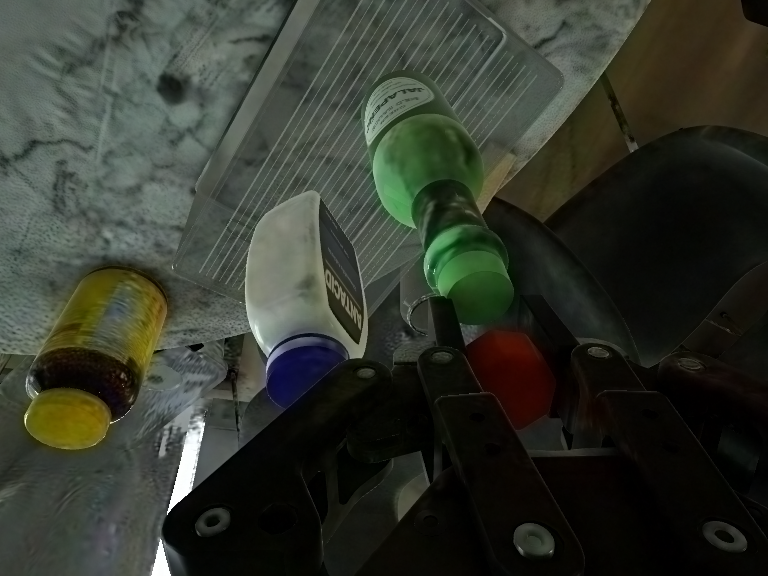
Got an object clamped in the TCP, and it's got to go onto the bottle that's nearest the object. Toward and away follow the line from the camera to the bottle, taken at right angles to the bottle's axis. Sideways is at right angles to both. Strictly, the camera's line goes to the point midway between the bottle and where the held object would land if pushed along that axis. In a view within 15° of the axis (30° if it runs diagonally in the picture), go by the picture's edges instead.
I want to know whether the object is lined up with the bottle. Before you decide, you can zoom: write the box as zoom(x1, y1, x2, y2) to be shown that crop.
zoom(370, 230, 620, 480)
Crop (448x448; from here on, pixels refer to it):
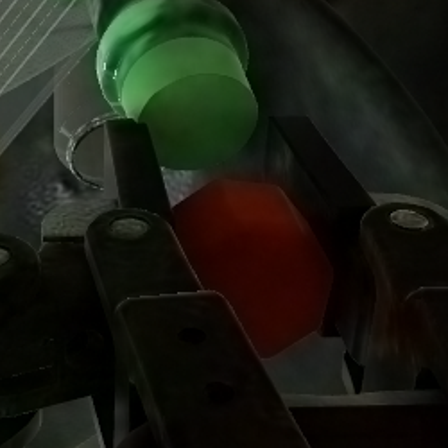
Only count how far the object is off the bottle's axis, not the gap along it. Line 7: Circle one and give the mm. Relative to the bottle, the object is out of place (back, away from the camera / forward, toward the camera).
Back, away from the camera, 3.4 mm
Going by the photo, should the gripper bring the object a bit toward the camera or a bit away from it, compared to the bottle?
A bit toward the camera, 3.4 mm.
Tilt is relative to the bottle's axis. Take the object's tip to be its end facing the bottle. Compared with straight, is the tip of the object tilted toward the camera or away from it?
The tip is tilted 15° away from the camera.
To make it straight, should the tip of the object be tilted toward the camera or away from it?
The tip should be tilted 15° toward the camera.
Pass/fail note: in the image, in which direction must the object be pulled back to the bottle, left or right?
Right
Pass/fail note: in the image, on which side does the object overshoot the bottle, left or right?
Left
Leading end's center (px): (232, 247)
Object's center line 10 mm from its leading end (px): (247, 283)
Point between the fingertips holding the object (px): (202, 166)
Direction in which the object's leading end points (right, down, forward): [-0.01, -0.39, 0.92]
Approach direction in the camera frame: [-0.11, -0.60, 0.79]
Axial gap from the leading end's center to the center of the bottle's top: 25.7 mm
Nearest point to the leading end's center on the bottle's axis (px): (240, 228)
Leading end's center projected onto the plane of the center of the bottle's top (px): (191, 142)
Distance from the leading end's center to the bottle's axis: 4.0 mm
